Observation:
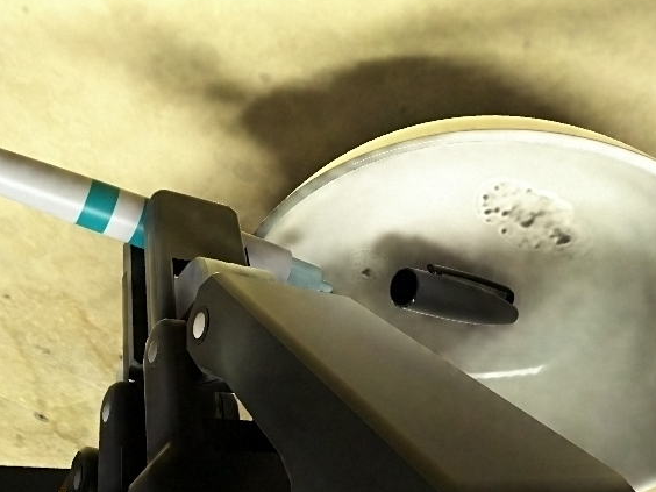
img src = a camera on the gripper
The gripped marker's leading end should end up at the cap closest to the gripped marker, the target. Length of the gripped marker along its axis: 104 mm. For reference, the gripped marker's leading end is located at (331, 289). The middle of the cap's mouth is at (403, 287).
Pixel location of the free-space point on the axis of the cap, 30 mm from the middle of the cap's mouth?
(321, 266)
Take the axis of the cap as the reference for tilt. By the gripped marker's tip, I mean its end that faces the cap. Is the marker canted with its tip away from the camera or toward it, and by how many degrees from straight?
Tip toward the camera, 6°
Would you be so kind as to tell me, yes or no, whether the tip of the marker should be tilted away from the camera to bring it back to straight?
Yes
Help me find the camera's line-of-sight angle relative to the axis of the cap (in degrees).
47
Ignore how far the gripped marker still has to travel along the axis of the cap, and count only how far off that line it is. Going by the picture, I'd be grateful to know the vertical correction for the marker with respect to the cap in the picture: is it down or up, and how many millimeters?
Up, 5.3 mm
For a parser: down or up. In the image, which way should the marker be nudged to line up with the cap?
up
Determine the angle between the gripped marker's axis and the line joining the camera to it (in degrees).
60
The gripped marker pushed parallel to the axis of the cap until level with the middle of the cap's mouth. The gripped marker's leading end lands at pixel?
(393, 303)
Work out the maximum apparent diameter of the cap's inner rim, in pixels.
37
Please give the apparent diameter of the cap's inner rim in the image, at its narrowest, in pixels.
25
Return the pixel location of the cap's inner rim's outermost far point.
(391, 284)
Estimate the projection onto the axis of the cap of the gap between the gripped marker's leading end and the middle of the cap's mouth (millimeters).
23.3
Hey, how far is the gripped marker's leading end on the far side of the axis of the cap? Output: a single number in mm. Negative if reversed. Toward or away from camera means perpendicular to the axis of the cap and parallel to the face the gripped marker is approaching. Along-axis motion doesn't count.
2.5
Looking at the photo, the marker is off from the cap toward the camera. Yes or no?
No
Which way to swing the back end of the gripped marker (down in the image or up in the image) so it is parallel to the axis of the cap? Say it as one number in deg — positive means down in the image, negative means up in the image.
5
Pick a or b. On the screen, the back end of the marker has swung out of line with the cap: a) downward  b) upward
b
